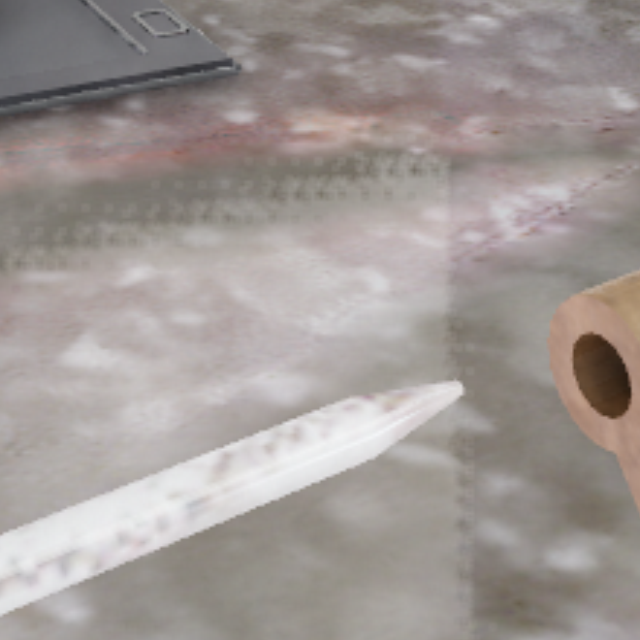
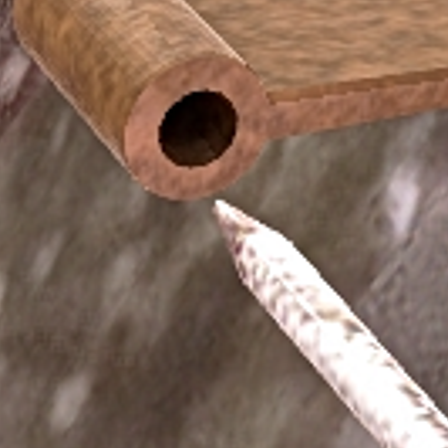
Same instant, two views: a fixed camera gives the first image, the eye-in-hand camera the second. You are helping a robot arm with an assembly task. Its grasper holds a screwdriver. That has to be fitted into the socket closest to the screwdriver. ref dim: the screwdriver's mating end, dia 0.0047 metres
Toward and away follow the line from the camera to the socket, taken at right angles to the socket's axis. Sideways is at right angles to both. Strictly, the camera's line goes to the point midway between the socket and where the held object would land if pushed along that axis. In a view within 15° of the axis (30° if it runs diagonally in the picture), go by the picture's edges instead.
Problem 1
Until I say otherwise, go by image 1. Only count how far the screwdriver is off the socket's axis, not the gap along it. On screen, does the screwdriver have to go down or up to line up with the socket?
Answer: Down
